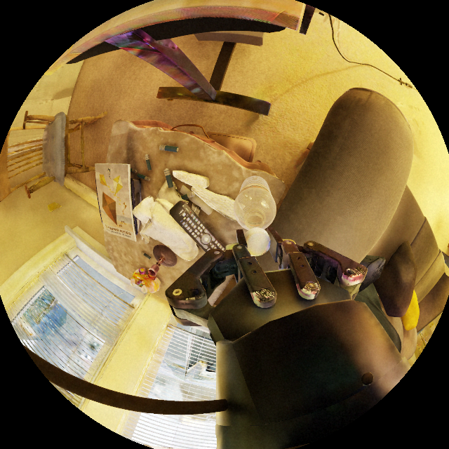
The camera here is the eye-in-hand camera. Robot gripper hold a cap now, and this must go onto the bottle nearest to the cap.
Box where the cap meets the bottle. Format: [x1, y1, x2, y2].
[200, 190, 300, 290]
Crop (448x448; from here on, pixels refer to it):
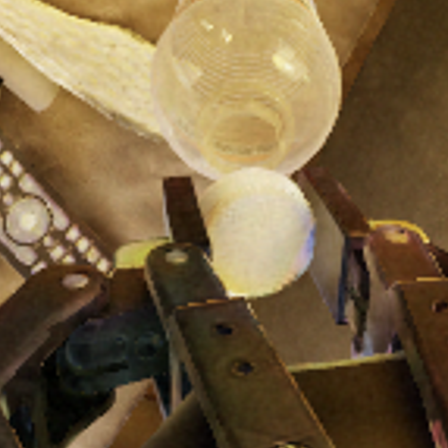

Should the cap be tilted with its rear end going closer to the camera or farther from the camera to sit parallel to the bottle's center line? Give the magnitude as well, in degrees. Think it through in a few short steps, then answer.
Leading end at [249, 224]
10 mm back along its center line: [257, 244]
If it were straight, that would be at [248, 248]
The difference has a component of 3.4 px closer to the camera
At about 3.72 px/mm, that's 3.4 / 3.72 = 0.9 mm
Its rear end leans asin(0.9 / 10) = 5° that way, so its leading end points farther from the camera
Final answer: 5 degrees farther

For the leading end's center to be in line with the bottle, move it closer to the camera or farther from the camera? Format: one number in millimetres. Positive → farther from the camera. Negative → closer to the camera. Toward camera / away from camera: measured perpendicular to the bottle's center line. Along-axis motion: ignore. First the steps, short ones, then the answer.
Leading end at [249, 224], bottle at [244, 146]
Gap along the axis ≈ 36.0 mm
Pushed straight on, it lands at [250, 157]
Its miss has a component of 11.2 px farther from the camera
Scale that way ≈ 3.23 px/mm
Offset = 11.2 / 3.23 = 3.5 mm
Final answer: -3.5
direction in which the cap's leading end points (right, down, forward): [-0.01, -0.35, 0.94]
